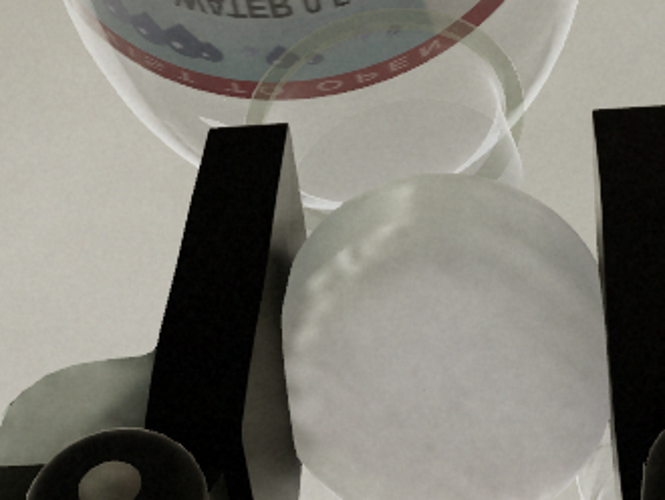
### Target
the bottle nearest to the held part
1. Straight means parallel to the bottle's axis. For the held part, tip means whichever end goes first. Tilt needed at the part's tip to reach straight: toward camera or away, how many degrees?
Toward, 22°
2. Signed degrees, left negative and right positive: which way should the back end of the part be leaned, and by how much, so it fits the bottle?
+9°
